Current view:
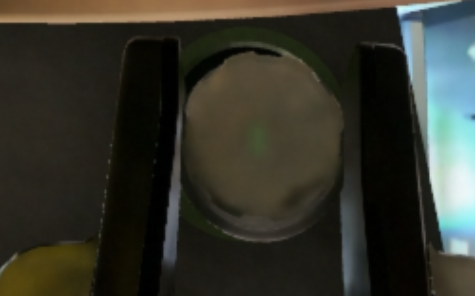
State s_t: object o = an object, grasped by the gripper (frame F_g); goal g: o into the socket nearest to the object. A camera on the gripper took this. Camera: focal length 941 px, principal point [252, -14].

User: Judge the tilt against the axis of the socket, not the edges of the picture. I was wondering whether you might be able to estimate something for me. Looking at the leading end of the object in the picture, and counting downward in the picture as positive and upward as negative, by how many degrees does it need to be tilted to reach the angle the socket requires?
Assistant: -6°

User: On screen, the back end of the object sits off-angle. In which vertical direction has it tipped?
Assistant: Up

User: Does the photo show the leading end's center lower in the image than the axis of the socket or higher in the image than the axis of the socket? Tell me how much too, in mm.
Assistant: lower, 2.0 mm

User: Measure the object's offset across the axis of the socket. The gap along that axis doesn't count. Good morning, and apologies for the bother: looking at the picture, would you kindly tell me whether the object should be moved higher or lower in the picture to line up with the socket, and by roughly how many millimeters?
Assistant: Higher, by 2.0 mm
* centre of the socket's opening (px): [247, 133]
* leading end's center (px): [261, 149]
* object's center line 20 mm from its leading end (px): [261, 140]
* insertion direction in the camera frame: [0.00, 0.12, 0.99]
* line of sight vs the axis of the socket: 2°
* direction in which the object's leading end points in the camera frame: [0.01, 0.22, 0.97]

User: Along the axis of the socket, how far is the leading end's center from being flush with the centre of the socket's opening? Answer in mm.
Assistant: Can't tell exactly when looking along the axis: roughly 6 to 22 mm. A side view would help.
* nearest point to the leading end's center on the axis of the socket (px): [247, 135]
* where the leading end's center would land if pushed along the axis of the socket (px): [261, 146]
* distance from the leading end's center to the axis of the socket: 2.9 mm
